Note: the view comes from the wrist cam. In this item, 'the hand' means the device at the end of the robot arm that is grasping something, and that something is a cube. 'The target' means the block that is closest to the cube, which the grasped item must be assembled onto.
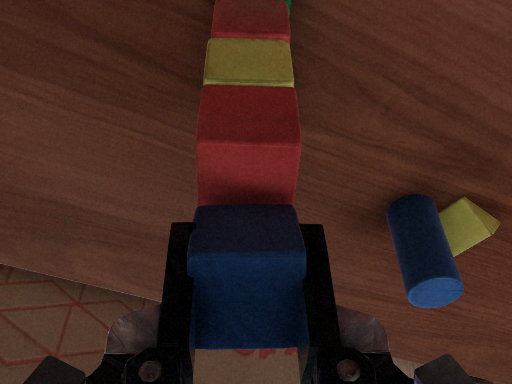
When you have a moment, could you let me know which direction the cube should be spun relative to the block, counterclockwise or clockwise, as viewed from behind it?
Clockwise

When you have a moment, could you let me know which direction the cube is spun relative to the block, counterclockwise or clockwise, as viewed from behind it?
Counterclockwise

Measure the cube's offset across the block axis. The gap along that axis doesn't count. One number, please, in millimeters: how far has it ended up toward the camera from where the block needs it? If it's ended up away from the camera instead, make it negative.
-4.3 mm

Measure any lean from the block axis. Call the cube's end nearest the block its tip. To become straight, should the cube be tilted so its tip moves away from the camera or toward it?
It should be tilted so its tip moves toward the camera.

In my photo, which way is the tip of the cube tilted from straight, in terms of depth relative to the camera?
Away from the camera

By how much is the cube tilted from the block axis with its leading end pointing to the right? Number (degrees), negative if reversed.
-1

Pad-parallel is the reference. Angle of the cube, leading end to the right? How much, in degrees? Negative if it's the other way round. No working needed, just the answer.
0
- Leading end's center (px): x=245, y=245
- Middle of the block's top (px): x=244, y=217
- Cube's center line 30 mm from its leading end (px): x=246, y=303
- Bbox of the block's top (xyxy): [193, 142, 302, 274]
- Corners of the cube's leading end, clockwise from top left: x=194, y=202, x=294, y=201, x=291, y=285, x=198, y=286
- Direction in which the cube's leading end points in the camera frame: [-0.03, -0.39, 0.92]
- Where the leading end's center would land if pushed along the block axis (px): x=245, y=226
